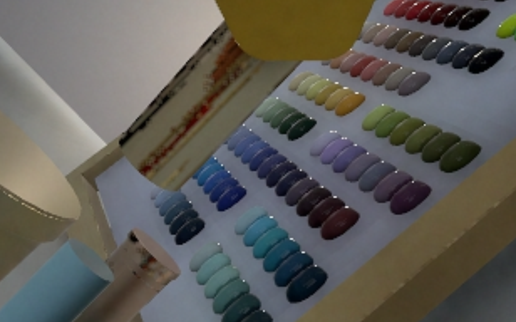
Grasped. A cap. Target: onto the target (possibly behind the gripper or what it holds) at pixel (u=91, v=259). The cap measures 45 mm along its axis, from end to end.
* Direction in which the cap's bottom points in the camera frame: [-0.68, 0.70, 0.19]
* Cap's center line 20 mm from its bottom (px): (233, 72)
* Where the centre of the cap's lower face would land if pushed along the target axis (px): (76, 236)
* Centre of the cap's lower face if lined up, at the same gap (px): (167, 183)
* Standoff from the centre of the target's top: 16 mm
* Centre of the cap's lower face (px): (150, 163)
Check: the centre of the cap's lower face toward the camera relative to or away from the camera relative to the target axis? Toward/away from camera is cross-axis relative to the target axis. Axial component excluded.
Away
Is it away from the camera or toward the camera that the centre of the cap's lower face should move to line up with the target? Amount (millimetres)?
Toward, 4 mm
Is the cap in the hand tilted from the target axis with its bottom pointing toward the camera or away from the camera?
Away
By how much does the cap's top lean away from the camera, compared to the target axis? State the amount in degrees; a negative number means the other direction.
-14.3
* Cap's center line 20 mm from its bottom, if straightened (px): (237, 76)
